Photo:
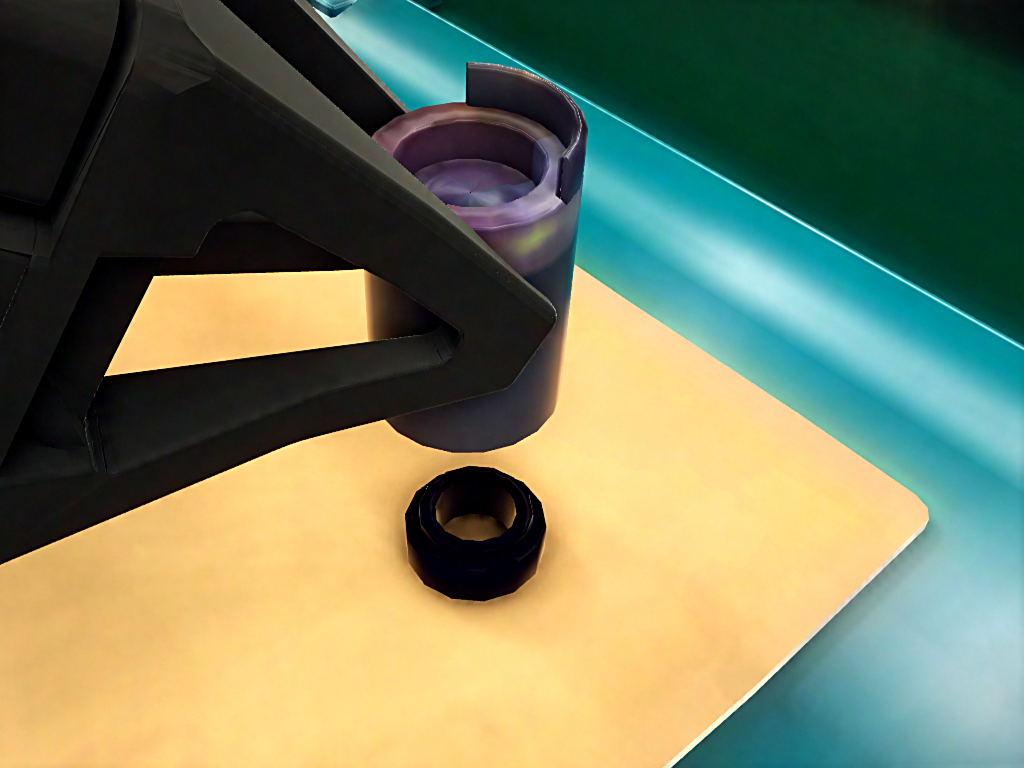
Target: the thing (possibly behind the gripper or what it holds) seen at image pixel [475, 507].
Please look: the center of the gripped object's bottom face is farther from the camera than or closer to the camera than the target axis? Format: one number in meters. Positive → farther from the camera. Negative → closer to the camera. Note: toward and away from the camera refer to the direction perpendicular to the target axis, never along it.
0.0032
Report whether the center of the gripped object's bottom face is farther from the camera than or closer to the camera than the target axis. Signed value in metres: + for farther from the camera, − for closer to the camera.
0.0032
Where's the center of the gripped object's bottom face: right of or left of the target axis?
Left
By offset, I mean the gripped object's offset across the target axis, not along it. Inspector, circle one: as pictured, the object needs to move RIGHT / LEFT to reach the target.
Right
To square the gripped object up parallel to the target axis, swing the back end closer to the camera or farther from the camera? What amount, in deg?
Farther, 1°
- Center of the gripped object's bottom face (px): (465, 385)
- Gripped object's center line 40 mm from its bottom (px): (470, 178)
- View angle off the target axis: 40°
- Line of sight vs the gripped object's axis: 45°
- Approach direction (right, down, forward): [-0.04, 0.72, 0.70]
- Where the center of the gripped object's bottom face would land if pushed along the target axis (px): (464, 493)
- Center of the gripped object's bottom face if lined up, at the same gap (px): (477, 399)
